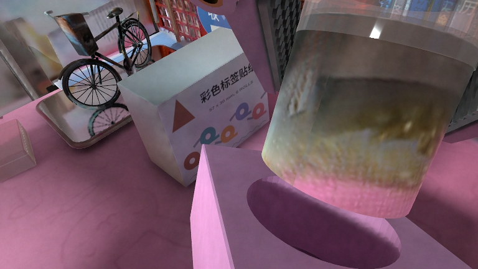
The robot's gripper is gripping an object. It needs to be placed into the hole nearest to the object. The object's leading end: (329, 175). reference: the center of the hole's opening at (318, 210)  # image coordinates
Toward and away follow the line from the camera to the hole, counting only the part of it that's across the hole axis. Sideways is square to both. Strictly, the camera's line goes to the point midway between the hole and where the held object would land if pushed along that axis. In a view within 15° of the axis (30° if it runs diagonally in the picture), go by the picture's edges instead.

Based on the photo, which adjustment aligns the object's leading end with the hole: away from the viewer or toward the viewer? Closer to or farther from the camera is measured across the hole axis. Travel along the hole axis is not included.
Toward
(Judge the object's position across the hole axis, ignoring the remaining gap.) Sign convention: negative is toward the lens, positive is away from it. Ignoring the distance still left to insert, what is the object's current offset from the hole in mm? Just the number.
2.7
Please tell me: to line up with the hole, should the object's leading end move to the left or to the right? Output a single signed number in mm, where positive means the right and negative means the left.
-0.1
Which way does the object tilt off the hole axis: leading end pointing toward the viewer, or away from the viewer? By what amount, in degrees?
1 deg toward
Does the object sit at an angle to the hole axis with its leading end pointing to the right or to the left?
Left
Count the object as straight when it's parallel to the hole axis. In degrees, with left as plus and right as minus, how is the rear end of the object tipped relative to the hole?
-3°
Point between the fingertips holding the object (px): (360, 85)
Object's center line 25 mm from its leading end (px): (353, 108)
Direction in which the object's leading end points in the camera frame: [-0.24, 0.93, 0.26]
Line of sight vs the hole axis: 65 deg
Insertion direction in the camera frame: [-0.19, 0.95, 0.26]
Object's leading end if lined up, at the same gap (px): (328, 178)
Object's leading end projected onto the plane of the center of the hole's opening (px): (319, 207)
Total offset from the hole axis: 2.7 mm
